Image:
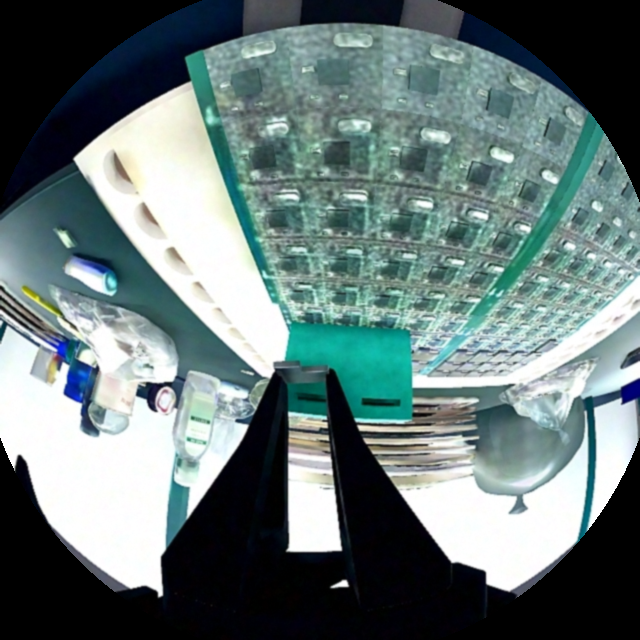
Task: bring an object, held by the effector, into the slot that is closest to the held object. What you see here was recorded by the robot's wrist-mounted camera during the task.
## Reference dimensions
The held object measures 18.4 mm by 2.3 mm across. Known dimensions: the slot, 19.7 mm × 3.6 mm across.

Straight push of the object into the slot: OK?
Not yet. Turn the object 9 degrees clockwise, as seen from its tail end. Move the object 1.5 mm right and 3.2 mm down in the image. Then push it straight in.

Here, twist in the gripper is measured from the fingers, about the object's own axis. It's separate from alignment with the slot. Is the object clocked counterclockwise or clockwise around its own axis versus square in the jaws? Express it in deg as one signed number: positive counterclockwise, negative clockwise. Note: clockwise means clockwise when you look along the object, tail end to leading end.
1
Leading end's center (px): (305, 380)
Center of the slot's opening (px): (313, 397)
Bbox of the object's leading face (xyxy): [283, 376, 328, 384]
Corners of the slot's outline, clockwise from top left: (294, 392), (333, 396), (333, 403), (293, 398)
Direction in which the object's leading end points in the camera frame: [0.02, 0.51, 0.86]
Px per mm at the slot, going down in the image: 2.0

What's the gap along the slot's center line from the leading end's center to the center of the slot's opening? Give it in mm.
Hard to tell when looking along the axis: roughly 19 to 32 mm. A side view would settle it.
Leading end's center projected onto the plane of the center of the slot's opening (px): (310, 391)
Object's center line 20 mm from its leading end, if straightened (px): (298, 365)
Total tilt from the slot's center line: 3 degrees
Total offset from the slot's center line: 3.5 mm
